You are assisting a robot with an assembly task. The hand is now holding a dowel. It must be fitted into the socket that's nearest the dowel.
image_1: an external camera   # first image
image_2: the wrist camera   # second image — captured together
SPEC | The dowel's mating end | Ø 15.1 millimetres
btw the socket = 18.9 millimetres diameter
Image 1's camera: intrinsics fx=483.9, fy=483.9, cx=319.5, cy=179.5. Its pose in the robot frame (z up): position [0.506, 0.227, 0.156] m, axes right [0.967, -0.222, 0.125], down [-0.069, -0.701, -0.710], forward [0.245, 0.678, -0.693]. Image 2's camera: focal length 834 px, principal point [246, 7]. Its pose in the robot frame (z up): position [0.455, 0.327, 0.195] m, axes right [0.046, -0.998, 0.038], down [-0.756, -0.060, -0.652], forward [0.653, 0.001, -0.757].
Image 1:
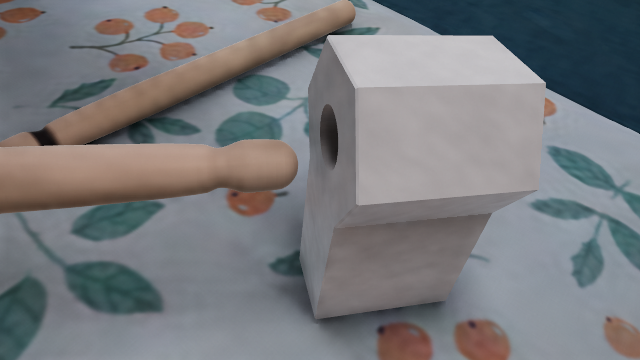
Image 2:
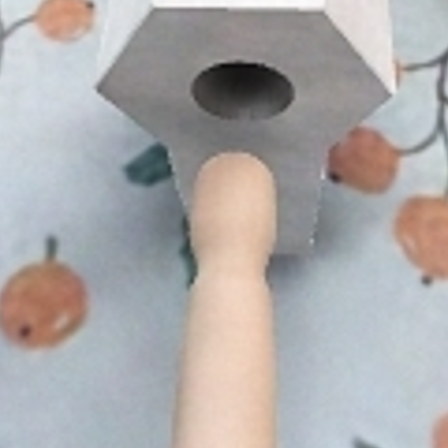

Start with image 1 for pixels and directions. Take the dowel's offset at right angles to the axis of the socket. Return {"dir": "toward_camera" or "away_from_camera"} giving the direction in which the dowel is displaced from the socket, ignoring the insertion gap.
{"dir": "away_from_camera"}

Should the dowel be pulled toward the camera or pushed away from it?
pulled

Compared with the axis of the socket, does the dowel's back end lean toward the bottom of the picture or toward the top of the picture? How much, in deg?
0°

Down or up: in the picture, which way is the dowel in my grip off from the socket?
down

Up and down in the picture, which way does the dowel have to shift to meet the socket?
Up
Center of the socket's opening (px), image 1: [328, 137]
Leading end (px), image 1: [298, 163]
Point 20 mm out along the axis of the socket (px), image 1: [257, 141]
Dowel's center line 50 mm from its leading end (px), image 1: [115, 173]
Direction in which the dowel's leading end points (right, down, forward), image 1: [0.96, -0.06, 0.27]
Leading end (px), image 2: [235, 157]
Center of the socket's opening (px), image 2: [242, 92]
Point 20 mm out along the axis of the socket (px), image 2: [236, 191]
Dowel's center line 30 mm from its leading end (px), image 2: [229, 317]
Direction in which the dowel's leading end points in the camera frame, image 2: [0.03, -0.74, 0.67]
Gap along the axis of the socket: 8 mm
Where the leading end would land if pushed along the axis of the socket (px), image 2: [238, 121]
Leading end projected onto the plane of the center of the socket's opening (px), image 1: [323, 161]
